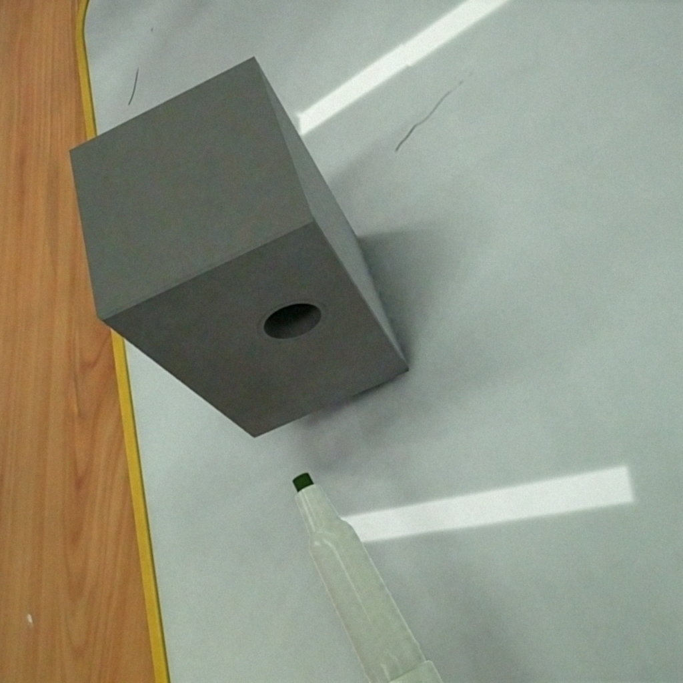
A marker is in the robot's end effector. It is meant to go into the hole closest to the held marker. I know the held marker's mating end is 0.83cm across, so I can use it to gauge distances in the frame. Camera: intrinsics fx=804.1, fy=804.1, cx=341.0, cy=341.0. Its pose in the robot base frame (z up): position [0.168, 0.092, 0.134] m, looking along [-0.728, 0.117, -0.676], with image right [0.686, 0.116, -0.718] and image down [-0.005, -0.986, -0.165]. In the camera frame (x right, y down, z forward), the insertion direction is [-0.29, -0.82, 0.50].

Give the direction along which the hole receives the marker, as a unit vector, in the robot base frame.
[-0.56, 0.83, 0.00]

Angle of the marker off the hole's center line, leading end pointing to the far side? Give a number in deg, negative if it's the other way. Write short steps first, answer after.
If it were straight, the marker would be seen about 68° from end-on
It's seen about 73° from end-on
Its back end leans 73 - 68 = 5° to the far side, so its leading end points to the near side
=> -5

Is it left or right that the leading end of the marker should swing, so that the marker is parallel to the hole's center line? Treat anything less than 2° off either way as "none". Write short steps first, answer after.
Leading end at [300, 477]
30 mm back along its center line: [391, 659]
If it were straight, that would be at [357, 672]
The difference has a component of 37.1 px right
At about 7.16 px/mm, that's 37.1 / 7.16 = 5.2 mm
Its back end leans asin(5.2 / 30) = 10° that way, so its leading end points left
=> right

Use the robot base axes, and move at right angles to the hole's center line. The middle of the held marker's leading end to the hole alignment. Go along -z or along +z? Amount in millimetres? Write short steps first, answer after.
Move right ≈ 6.4 mm, along [0.60, 0.41, -0.69]
Move to the far side ≈ 3.0 mm, along [-0.57, -0.38, -0.73]
z: 6.4 × -0.69 + 3.0 × -0.73 = -6.6 mm
=> -z, 6.6 mm

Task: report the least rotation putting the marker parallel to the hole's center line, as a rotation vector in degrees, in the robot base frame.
[-9, -6, -4]

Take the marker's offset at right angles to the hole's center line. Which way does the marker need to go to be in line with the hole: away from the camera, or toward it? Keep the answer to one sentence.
It needs to go away from the camera.

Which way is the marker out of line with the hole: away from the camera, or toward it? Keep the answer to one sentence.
It is out of line toward the camera.

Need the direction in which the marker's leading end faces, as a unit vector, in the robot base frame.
[-0.60, 0.78, 0.18]
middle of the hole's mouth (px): [292, 321]
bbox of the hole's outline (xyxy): [263, 303, 321, 338]
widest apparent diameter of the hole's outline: 60 px
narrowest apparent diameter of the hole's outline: 32 px
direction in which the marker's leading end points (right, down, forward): [-0.45, -0.79, 0.41]
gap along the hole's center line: 30.2 mm
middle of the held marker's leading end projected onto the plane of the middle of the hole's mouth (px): [255, 323]
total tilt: 11°
